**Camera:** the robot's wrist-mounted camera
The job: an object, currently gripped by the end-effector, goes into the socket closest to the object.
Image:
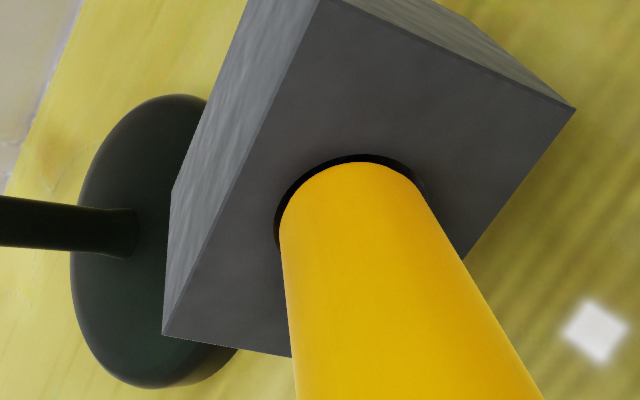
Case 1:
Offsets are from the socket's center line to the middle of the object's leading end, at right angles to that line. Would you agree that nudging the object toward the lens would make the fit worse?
Yes
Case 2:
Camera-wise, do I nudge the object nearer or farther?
farther
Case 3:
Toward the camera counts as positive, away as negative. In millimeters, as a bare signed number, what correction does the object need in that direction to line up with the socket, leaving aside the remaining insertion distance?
-2.5
